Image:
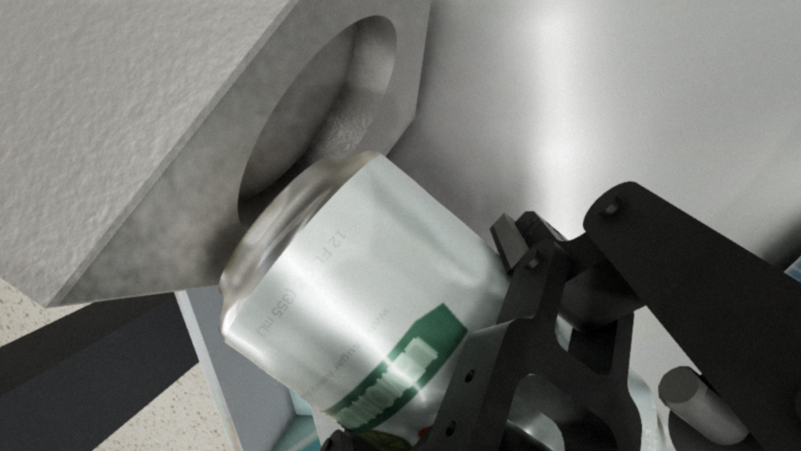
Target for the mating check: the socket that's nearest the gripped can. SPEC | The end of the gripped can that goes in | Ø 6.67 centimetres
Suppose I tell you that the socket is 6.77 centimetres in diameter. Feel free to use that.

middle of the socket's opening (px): [326, 136]
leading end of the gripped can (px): [281, 222]
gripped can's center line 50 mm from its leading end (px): [416, 329]
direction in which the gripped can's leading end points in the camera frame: [-0.77, -0.63, -0.09]
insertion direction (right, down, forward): [-0.81, -0.59, -0.02]
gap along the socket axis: 3.3 mm
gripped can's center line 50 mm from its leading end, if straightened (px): [423, 324]
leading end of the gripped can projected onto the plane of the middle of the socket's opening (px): [272, 215]
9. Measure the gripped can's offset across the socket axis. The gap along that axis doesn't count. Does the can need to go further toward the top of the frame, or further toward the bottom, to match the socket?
Further toward the top
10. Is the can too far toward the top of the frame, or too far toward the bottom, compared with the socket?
Too far toward the bottom
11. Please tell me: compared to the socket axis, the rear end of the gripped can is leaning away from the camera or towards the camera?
away
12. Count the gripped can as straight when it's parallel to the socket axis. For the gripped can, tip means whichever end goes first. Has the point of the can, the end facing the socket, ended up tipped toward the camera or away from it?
Toward the camera
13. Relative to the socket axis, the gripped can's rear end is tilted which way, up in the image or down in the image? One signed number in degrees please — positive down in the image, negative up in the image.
3
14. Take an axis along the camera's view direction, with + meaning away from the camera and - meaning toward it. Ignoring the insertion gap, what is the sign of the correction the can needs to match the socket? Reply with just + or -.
-
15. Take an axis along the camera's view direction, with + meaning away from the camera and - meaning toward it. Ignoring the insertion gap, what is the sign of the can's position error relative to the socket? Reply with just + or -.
+
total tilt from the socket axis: 5°
